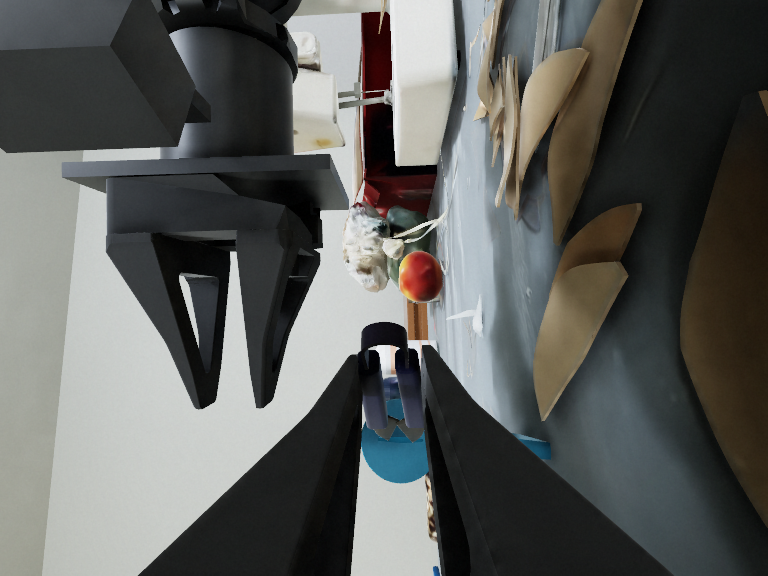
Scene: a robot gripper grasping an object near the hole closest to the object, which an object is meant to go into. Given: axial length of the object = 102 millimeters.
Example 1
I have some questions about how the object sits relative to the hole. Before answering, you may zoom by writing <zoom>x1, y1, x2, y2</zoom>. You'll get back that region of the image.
<zoom>300, 316, 560, 576</zoom>
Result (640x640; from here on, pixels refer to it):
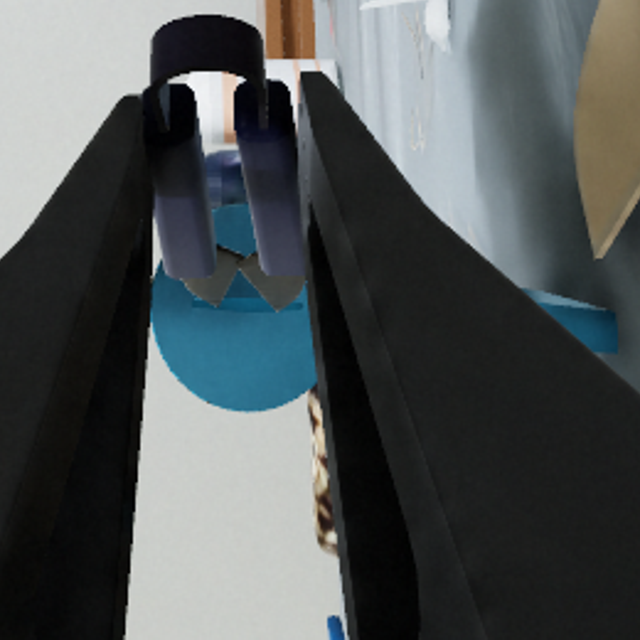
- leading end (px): [247, 309]
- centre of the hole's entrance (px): [247, 305]
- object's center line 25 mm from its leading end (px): [241, 269]
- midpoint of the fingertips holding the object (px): [224, 120]
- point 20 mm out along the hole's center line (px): [249, 316]
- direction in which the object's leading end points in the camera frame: [0.08, 0.60, 0.80]
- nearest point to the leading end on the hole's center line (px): [248, 312]
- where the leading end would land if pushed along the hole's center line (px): [246, 301]
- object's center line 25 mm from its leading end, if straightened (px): [250, 325]
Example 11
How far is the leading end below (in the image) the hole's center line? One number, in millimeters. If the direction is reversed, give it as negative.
-0.7
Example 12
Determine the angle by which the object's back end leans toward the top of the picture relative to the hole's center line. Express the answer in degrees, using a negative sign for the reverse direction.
20.1
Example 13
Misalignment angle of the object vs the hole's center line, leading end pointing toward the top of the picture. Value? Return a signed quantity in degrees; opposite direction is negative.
-20.1
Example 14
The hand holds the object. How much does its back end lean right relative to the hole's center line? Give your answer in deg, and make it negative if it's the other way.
-3.2
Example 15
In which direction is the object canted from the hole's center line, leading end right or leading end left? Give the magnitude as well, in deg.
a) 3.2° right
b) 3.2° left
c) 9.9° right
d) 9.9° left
a
